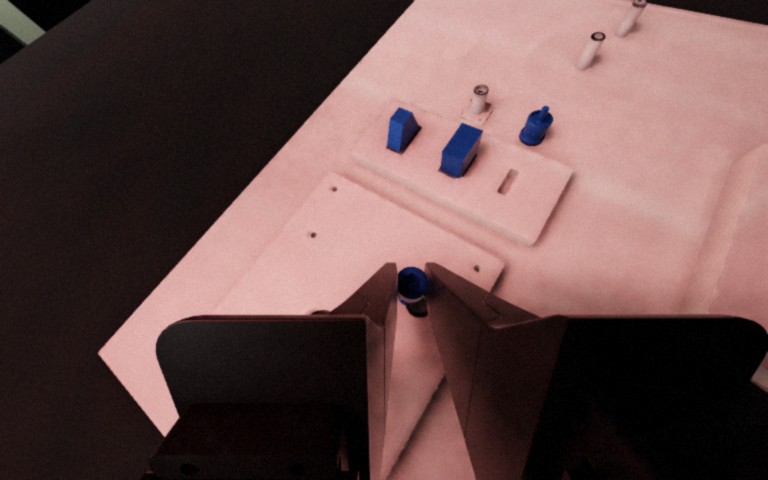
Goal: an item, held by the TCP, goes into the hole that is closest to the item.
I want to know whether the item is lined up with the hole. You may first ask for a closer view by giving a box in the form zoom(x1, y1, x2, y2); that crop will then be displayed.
zoom(350, 260, 450, 360)
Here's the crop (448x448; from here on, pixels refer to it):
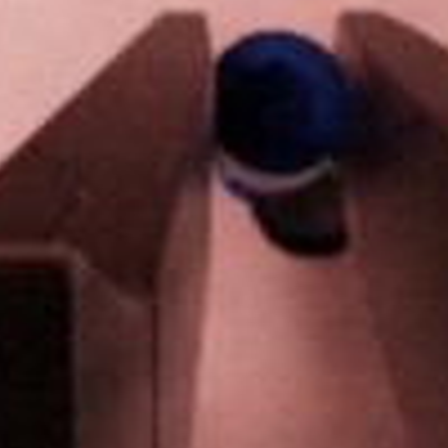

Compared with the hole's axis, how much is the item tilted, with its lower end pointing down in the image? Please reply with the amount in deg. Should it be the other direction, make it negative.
1

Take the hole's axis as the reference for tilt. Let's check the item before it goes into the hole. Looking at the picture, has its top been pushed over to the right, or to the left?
Right

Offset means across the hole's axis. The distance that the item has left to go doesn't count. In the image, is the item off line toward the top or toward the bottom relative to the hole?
Toward the top

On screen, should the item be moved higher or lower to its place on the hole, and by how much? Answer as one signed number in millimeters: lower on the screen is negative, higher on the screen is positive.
-3.0 mm

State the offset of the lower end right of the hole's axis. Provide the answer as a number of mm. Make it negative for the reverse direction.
-5.8

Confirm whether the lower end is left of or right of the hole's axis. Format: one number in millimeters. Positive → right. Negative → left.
-5.8
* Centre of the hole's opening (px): (309, 194)
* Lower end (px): (252, 163)
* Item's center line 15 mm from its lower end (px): (265, 132)
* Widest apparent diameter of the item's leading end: 79 px
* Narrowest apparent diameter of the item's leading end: 75 px
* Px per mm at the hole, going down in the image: 9.6
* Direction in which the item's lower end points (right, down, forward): [0.00, 0.38, 0.92]
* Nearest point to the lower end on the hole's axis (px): (309, 190)
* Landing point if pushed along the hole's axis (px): (253, 167)
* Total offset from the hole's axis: 6.5 mm
